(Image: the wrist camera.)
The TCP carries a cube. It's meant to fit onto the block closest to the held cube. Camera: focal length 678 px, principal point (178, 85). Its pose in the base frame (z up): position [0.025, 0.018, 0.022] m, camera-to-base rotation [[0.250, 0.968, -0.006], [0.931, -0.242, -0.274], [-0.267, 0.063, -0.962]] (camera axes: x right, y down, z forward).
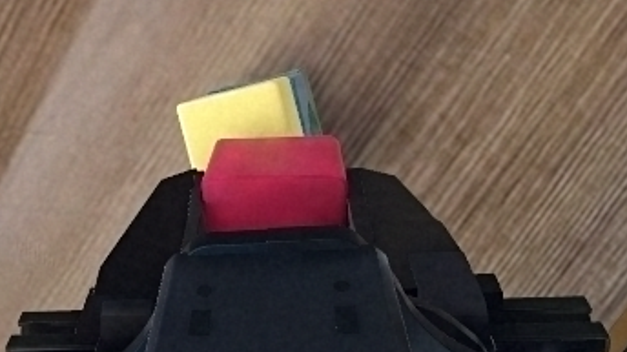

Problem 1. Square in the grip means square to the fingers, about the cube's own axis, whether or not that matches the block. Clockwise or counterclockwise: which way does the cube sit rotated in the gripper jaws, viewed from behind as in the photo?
Clockwise

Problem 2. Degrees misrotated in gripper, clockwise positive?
+2°

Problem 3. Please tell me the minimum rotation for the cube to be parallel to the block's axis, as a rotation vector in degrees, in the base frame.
[4, -11, 0]

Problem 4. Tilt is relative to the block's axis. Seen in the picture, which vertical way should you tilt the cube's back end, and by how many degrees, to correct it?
Up, 10°

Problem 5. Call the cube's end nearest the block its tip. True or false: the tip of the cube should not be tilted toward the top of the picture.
True

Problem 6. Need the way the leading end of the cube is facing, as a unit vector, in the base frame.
[-0.20, -0.07, -0.98]

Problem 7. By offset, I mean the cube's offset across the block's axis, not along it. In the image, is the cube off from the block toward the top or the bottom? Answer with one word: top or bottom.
top

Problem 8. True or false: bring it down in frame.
True

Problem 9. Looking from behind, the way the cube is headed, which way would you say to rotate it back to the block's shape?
Counterclockwise.

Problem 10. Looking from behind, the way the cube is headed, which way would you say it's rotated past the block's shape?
Clockwise.

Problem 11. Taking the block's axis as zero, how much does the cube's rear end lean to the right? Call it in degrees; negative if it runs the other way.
7

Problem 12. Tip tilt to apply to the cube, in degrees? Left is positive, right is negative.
-7°

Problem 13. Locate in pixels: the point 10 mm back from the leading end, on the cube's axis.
(279, 207)

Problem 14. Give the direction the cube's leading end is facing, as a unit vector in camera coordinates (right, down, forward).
[0.15, -0.24, 0.96]

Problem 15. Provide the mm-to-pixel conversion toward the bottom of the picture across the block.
3.6

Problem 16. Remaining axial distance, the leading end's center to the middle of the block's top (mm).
11.4 mm

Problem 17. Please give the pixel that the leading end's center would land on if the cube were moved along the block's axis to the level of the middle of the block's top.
(284, 182)

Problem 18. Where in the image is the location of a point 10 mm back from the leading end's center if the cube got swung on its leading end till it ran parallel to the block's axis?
(274, 200)

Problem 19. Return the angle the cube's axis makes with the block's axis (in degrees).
12°
